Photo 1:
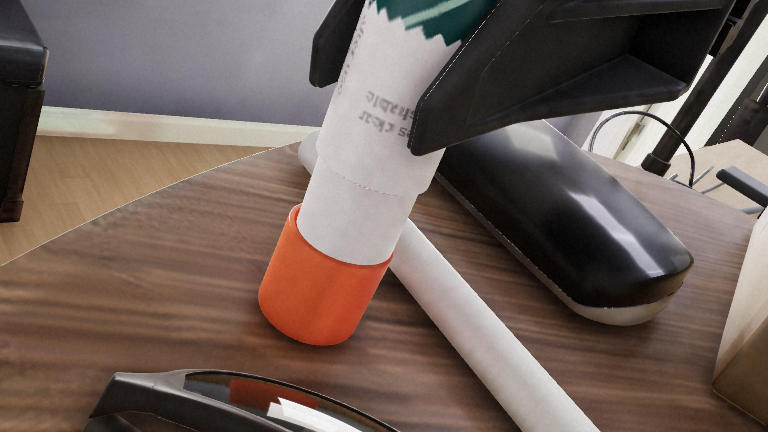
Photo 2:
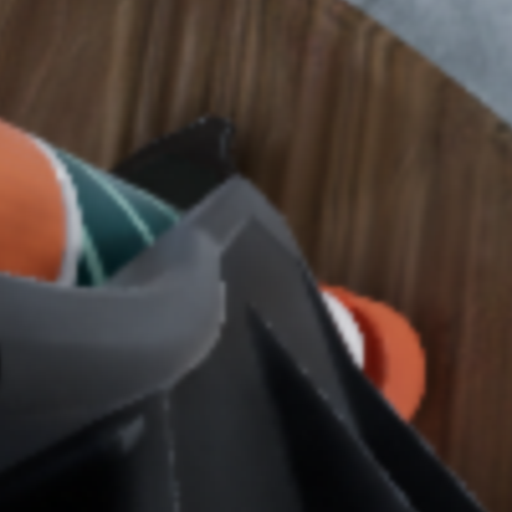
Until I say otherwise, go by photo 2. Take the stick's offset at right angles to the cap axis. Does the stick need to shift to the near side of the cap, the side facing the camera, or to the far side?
near
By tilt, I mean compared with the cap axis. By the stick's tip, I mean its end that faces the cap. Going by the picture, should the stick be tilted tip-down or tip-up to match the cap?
tip-up
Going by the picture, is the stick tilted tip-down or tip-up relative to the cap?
tip-down
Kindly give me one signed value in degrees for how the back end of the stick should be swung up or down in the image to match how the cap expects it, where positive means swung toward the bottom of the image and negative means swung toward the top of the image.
+2.8°
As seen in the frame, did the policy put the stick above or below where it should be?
Above
